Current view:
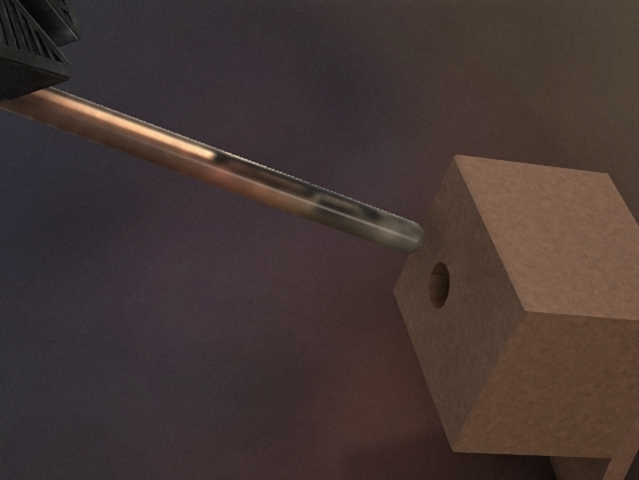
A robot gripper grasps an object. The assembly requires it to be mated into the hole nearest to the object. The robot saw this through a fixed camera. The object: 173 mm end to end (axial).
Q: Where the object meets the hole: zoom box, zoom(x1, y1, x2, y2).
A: zoom(270, 130, 490, 350)
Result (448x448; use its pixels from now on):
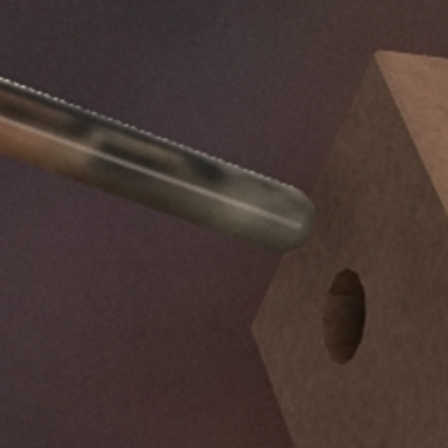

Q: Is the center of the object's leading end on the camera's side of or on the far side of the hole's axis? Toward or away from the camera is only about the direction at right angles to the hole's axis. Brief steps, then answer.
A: Leading end at (302, 227), hole at (344, 316)
Gap along the axis ≈ 9.3 mm
Pushed straight in, it lands at (377, 234)
Its miss has a component of 25.7 px towards the camera
Scale that way ≈ 3.91 px/mm
Offset = 25.7 / 3.91 = 6.6 mm
Answer: camera's side

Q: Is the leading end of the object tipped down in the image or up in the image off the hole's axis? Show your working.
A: Leading end at (302, 227)
30 mm back along its center line: (63, 139)
If it were straight, that would be at (48, 201)
The difference has a component of 63.2 px up in the image
At about 9.39 px/mm, that's 63.2 / 9.39 = 6.7 mm
Its tail end leans asin(6.7 / 30) = 13° that way, so its leading end points down in the image
Answer: down

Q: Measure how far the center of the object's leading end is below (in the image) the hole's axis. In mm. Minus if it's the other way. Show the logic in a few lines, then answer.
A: Leading end at (302, 227), hole at (344, 316)
Gap along the axis ≈ 9.3 mm
Pushed straight in, it lands at (377, 234)
Its miss has a component of 84.7 px up in the image
Scale that way ≈ 8.88 px/mm
Offset = 84.7 / 8.88 = 9.5 mm
Answer: -9.5

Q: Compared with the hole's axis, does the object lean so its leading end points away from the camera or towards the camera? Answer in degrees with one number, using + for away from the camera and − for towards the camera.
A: 2

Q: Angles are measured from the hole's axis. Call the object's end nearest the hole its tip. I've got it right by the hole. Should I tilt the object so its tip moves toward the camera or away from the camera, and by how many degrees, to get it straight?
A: Tip toward the camera, 2°

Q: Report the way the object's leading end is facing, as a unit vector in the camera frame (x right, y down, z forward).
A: [0.88, 0.31, 0.37]

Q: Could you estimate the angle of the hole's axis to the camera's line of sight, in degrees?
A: 64°

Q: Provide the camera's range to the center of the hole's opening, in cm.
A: 32.1 cm
